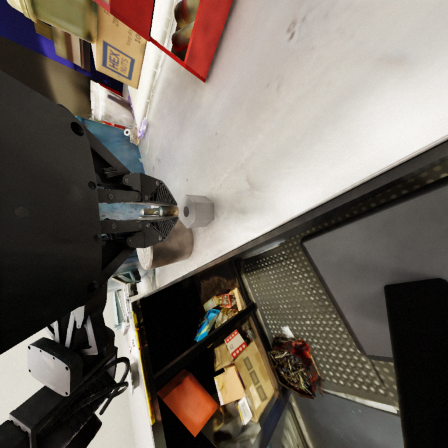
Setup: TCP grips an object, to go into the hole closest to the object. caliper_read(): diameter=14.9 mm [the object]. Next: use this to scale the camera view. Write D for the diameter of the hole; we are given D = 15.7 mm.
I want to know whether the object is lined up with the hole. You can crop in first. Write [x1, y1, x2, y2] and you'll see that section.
[100, 150, 200, 250]
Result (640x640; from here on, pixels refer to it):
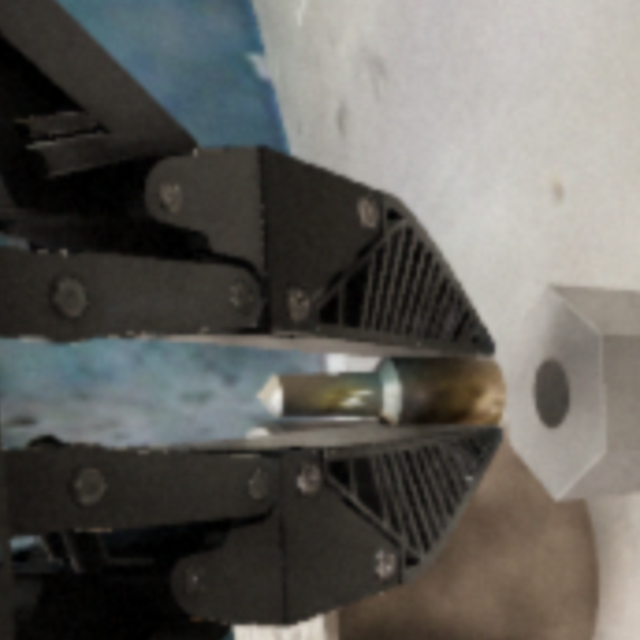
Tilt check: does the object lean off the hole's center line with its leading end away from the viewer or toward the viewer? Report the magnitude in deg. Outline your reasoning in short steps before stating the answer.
If it were straight, the object would be seen about 64° from end-on
It's seen about 65° from end-on
Its back end leans 65 - 64 = 1° away from the viewer, so its leading end points toward the viewer
Final answer: 1° toward
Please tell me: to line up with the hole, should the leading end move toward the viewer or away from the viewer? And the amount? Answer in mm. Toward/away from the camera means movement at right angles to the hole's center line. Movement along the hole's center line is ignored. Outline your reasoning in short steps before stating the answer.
Leading end at (490, 391), hole at (551, 393)
Gap along the axis ≈ 12.7 mm
Pushed straight in, it lands at (543, 391)
Its miss has a component of 7.7 px away from the viewer
Scale that way ≈ 2.24 px/mm
Offset = 7.7 / 2.24 = 3.4 mm
Final answer: 3.4 mm toward
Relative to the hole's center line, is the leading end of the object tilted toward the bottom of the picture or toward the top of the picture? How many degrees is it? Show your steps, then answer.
Leading end at (490, 391)
30 mm back along its center line: (342, 394)
If it were straight, that would be at (343, 393)
The difference has a component of 1.6 px toward the bottom of the picture
At about 5.18 px/mm, that's 1.6 / 5.18 = 0.3 mm
Its back end leans asin(0.3 / 30) = 1° that way, so its leading end points toward the top of the picture
Final answer: 1° up
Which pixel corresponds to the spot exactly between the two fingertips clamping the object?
(436, 390)
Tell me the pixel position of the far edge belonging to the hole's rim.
(533, 393)
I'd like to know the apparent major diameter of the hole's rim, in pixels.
71
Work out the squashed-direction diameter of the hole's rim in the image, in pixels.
36
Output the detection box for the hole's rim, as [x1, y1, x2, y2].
[533, 358, 569, 428]
